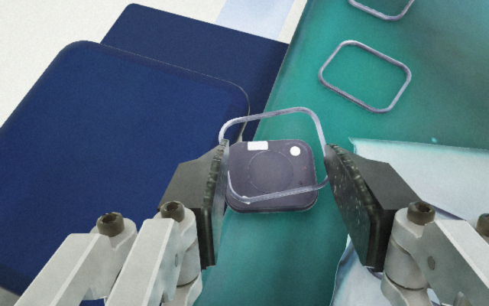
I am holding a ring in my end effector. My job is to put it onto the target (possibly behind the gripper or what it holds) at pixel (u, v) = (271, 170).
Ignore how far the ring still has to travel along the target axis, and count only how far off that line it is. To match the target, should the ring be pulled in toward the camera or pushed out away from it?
Pulled in

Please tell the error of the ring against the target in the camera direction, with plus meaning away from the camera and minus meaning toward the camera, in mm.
+3.1 mm

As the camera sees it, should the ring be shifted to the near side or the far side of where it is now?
the near side

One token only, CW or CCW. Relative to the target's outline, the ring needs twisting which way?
CW

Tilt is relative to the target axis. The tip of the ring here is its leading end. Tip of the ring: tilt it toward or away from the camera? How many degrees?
Toward, 6°

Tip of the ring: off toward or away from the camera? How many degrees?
Away, 6°
